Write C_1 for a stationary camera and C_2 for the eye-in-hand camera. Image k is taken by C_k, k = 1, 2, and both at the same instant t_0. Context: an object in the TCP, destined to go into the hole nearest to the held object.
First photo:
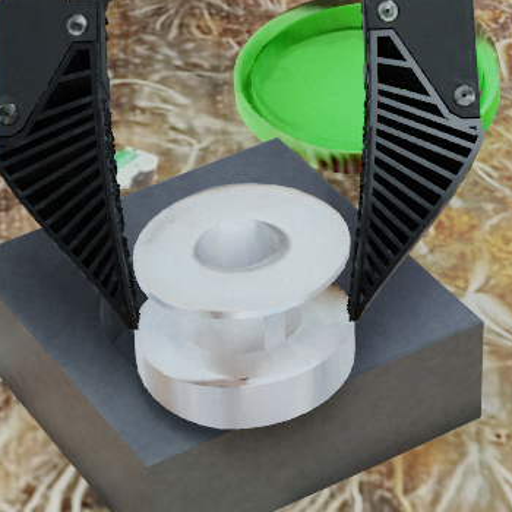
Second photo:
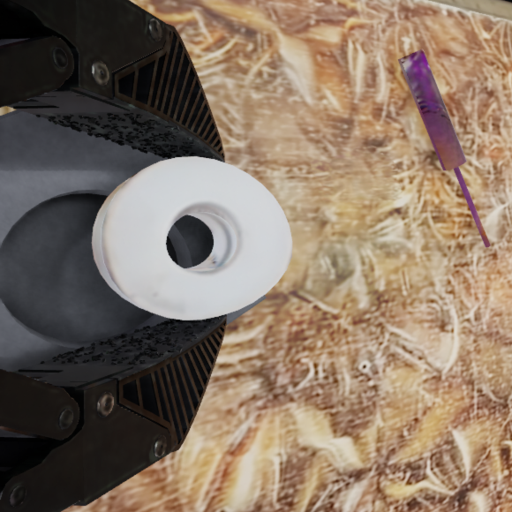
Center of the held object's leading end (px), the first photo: (241, 356)
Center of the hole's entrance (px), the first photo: (202, 310)
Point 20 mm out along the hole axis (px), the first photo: (198, 244)
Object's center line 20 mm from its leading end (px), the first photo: (238, 285)
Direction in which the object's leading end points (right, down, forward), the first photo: [0.05, 0.83, 0.55]
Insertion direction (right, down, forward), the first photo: [0.05, 0.79, 0.61]
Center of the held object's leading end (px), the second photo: (184, 242)
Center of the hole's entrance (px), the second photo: (103, 271)
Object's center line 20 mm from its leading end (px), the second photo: (198, 242)
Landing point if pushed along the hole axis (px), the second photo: (181, 242)
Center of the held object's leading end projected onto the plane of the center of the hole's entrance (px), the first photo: (242, 372)
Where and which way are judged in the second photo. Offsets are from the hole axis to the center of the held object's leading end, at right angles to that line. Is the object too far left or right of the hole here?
right
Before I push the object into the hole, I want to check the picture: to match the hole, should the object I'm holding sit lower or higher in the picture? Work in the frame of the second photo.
lower
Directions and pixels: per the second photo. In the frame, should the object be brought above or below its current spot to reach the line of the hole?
Below
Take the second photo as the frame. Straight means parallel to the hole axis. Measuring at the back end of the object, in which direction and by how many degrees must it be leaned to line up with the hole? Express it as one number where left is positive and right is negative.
-4°
